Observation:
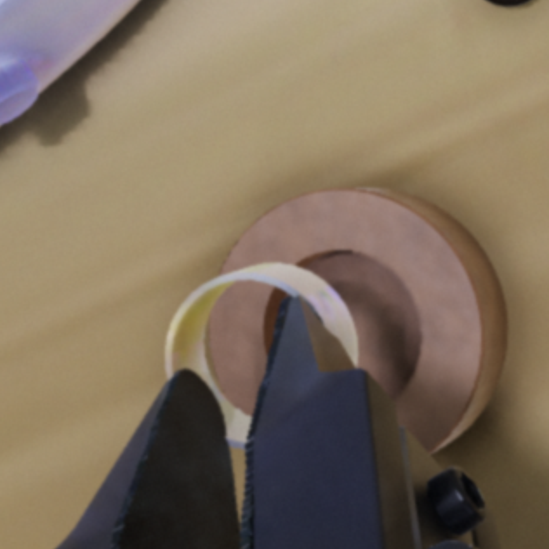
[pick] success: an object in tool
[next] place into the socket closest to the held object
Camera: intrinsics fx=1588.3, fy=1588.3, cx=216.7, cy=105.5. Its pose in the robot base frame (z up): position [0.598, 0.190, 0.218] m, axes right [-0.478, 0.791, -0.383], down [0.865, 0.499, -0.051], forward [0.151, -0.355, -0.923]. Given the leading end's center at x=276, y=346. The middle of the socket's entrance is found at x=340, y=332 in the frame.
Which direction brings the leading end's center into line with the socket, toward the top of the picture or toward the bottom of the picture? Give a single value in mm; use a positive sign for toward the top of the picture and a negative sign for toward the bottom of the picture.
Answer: -0.3

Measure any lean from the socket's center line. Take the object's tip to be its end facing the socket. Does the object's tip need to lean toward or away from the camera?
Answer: It needs to lean toward the camera.

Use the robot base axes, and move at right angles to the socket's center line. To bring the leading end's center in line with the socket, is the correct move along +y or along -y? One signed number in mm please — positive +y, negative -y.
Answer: -0.9

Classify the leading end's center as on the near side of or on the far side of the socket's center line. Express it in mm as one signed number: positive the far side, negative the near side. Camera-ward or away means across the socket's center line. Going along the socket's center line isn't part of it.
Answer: -1.7

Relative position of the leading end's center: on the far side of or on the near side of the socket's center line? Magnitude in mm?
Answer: 1.7 mm to the near side

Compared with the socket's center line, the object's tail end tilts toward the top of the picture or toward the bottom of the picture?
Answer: down

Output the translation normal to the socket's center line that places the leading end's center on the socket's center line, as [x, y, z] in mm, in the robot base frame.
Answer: [1.5, -0.9, 0.0]

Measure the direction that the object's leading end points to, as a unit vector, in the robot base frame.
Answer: [-0.02, -0.08, -1.00]

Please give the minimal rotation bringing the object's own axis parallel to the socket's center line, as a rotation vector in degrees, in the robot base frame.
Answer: [5, -1, 0]
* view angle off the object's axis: 19 degrees
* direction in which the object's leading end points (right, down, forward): [0.32, 0.00, 0.95]

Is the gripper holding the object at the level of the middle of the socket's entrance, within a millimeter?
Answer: no
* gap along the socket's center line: 28.9 mm
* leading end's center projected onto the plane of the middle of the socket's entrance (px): x=351, y=327
